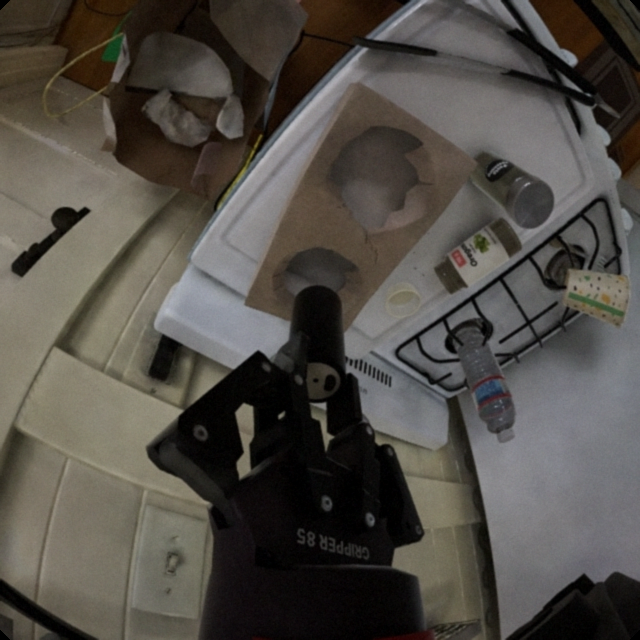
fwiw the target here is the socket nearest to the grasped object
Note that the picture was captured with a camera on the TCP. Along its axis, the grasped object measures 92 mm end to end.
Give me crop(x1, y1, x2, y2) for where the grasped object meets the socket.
crop(130, 170, 440, 480)
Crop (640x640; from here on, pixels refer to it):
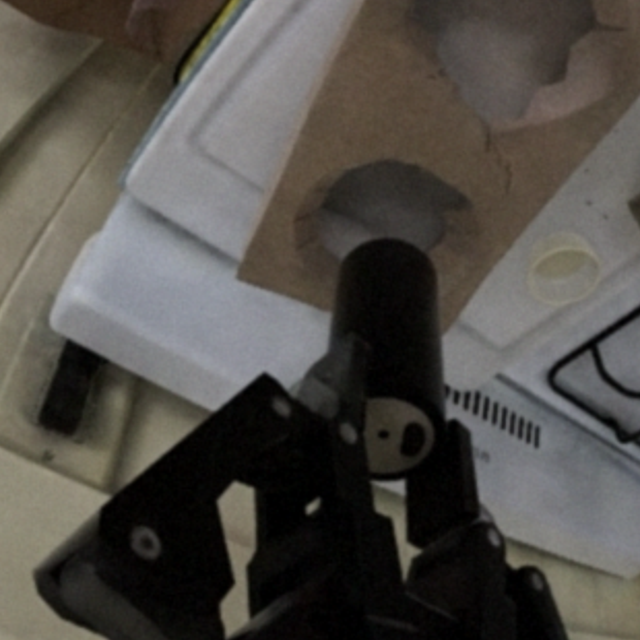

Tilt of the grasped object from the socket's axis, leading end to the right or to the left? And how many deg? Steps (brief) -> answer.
Leading end at (387, 282)
50 mm back along its center line: (384, 354)
If it were straight, that would be at (387, 378)
The difference has a component of 2.4 px to the left
At about 2.93 px/mm, that's 2.4 / 2.93 = 0.8 mm
Its rear end leans asin(0.8 / 50) = 1° that way, so its leading end points to the right
Answer: 1 deg right

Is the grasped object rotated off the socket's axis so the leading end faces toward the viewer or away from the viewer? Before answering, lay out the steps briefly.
Leading end at (387, 282)
50 mm back along its center line: (384, 354)
If it were straight, that would be at (387, 378)
The difference has a component of 21.8 px toward the viewer
At about 1.89 px/mm, that's 21.8 / 1.89 = 11.5 mm
Its rear end leans asin(11.5 / 50) = 13° that way, so its leading end points away from the viewer
Answer: away
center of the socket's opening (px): (387, 239)
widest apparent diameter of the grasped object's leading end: 101 px
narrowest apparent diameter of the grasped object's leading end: 88 px
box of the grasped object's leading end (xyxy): [336, 236, 437, 324]
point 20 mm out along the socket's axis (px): (387, 269)
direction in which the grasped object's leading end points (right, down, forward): [0.01, -0.52, 0.86]
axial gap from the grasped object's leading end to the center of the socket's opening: 26.5 mm
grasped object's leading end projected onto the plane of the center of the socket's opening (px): (387, 241)
